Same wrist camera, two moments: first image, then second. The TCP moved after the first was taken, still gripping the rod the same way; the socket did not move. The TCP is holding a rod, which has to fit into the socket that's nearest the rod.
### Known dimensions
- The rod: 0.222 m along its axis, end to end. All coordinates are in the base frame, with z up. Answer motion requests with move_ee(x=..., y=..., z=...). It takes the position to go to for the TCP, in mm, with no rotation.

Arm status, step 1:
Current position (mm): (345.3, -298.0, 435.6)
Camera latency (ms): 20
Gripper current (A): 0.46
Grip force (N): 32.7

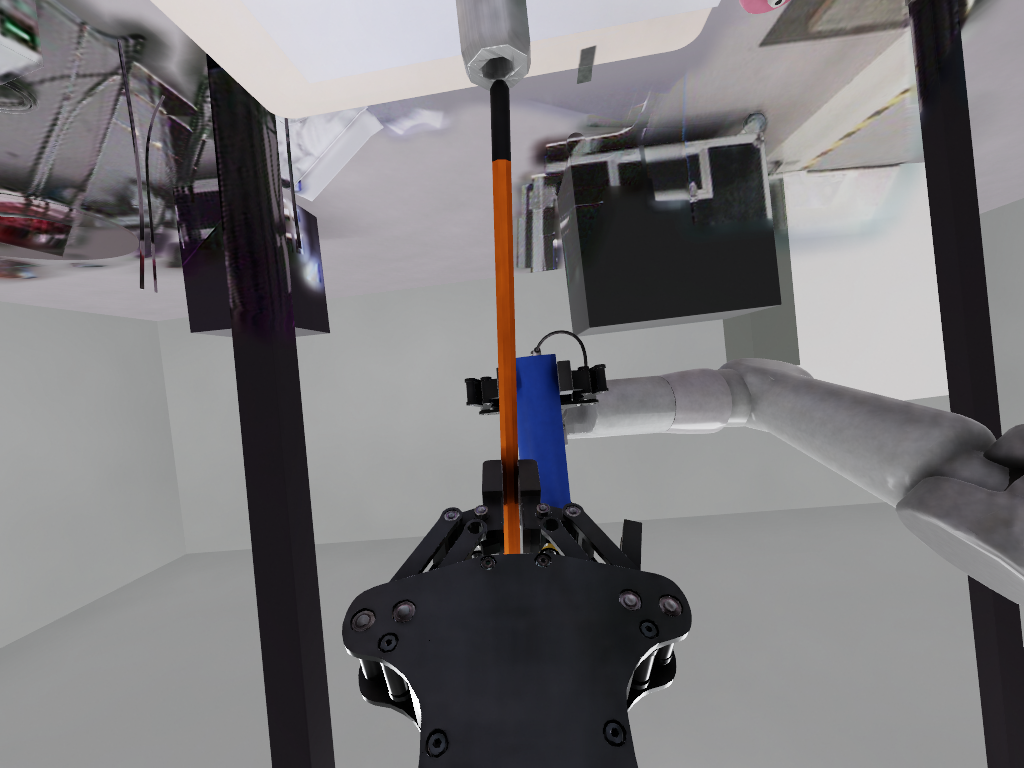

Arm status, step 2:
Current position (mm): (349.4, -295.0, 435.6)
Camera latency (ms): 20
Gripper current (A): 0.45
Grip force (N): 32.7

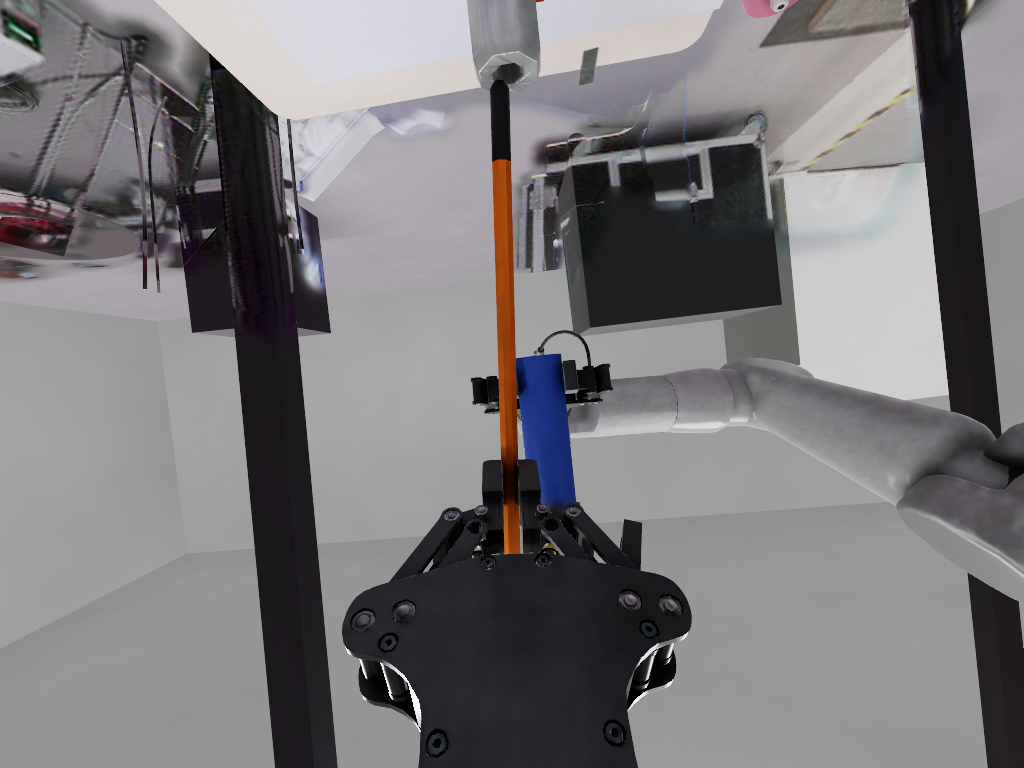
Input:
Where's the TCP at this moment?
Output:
(349.4, -295.0, 435.6)
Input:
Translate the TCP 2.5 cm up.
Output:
move_ee(x=349.4, y=-295.0, z=460.6)
